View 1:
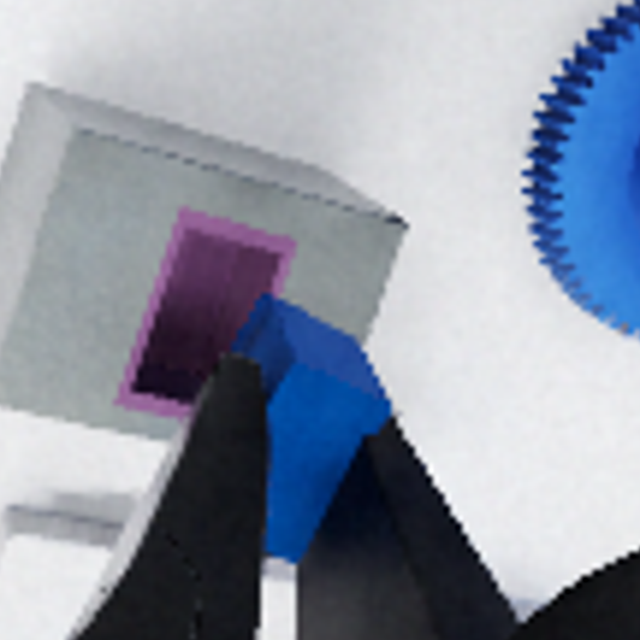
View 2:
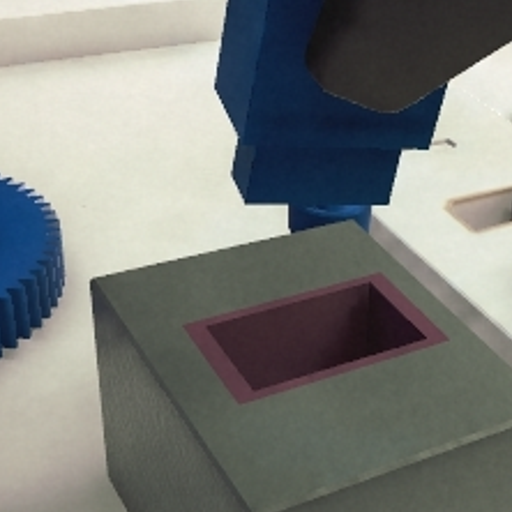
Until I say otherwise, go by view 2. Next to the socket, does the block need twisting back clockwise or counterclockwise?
counterclockwise

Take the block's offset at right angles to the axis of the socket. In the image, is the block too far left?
Yes

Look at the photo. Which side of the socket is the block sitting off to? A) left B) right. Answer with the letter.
A

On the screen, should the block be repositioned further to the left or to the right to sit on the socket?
It should be repositioned further to the right.

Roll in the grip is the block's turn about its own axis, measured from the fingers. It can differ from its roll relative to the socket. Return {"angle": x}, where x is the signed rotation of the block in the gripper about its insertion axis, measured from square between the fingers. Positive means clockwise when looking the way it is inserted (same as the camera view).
{"angle": 6}

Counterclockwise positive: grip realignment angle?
+6°

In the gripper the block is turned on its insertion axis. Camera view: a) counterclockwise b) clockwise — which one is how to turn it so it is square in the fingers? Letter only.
a

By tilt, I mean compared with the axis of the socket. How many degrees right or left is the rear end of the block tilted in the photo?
10° right.

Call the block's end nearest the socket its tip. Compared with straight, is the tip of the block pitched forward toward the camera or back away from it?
The tip is pitched back away from the camera.

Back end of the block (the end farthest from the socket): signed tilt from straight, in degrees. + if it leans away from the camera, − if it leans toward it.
-3°

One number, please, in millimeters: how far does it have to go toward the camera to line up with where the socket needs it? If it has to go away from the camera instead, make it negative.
-1 mm
